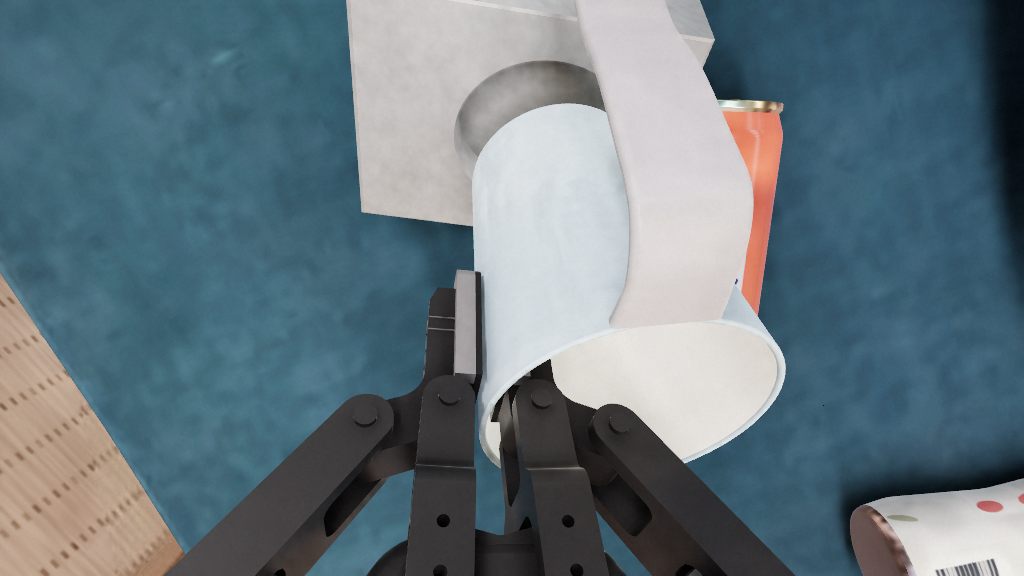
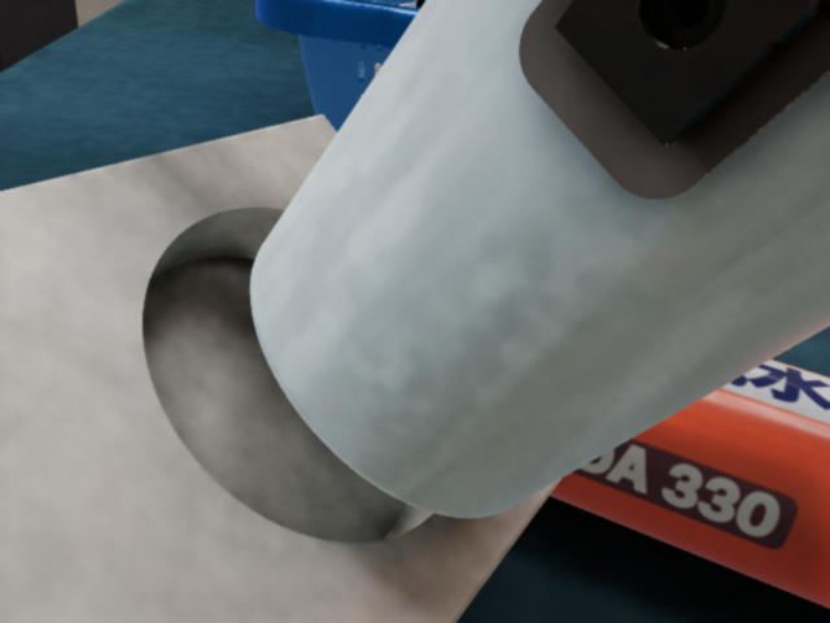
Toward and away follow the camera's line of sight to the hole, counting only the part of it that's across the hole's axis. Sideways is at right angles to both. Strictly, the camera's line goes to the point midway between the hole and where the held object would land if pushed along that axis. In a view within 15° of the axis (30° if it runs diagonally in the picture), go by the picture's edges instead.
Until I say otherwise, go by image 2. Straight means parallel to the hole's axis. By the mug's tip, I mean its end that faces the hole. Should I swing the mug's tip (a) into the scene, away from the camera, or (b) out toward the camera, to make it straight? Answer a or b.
a

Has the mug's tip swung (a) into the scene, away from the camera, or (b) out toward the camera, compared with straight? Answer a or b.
b

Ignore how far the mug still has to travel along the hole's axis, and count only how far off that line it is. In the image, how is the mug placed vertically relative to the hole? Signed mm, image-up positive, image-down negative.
-8.8 mm

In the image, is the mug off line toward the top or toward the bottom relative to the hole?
Toward the bottom

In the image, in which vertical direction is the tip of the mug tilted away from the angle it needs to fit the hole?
Down

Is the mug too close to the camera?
No.
